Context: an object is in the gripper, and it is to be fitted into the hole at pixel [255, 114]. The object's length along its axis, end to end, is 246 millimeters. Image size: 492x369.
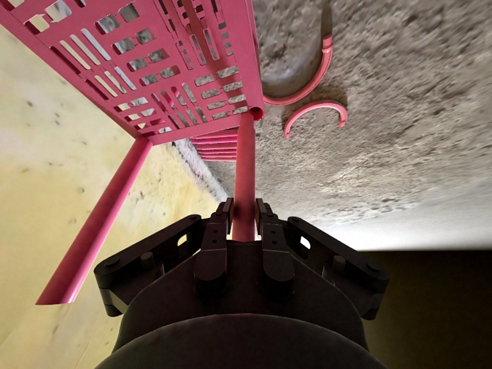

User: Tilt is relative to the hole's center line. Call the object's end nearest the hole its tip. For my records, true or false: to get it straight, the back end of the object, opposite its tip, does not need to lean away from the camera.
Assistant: True
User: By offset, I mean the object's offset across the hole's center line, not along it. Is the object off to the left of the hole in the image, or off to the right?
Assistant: It's off to the left.
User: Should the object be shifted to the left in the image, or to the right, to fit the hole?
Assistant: It should be shifted to the right.
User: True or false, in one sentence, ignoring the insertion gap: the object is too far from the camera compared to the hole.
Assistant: True, it is too far from the camera.
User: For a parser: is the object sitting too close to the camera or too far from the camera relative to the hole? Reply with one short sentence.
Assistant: It is too far from the camera.
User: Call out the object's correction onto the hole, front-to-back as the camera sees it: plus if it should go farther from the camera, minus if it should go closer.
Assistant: -2.8 mm
